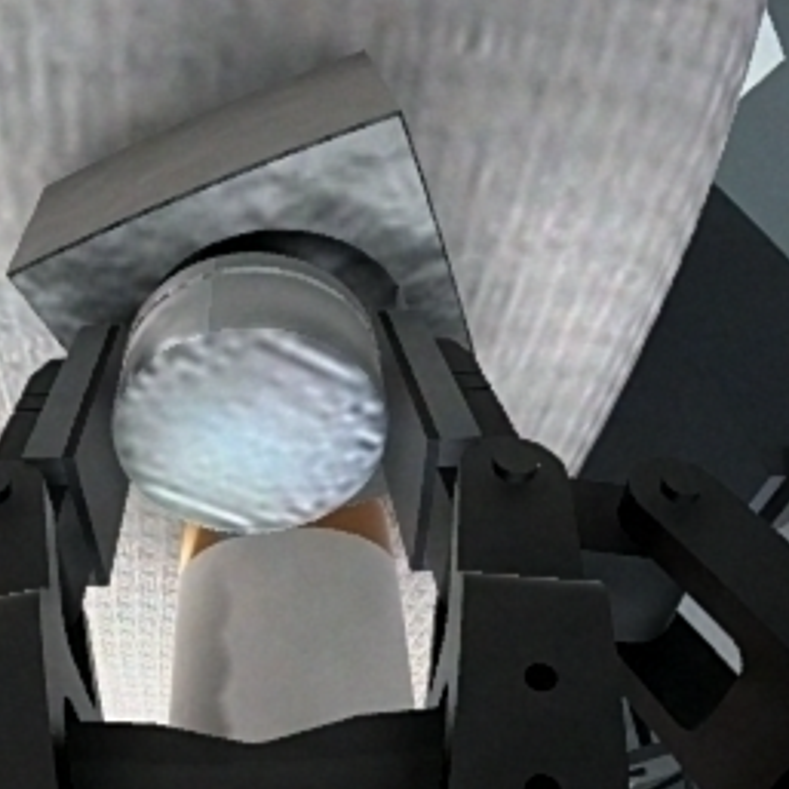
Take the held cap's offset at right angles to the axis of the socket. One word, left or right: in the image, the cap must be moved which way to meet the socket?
right
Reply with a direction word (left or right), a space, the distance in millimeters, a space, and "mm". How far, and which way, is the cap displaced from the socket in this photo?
left 4.2 mm
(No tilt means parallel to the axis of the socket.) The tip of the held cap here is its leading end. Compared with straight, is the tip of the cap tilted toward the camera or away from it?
The tip is tilted 6.5° away from the camera.
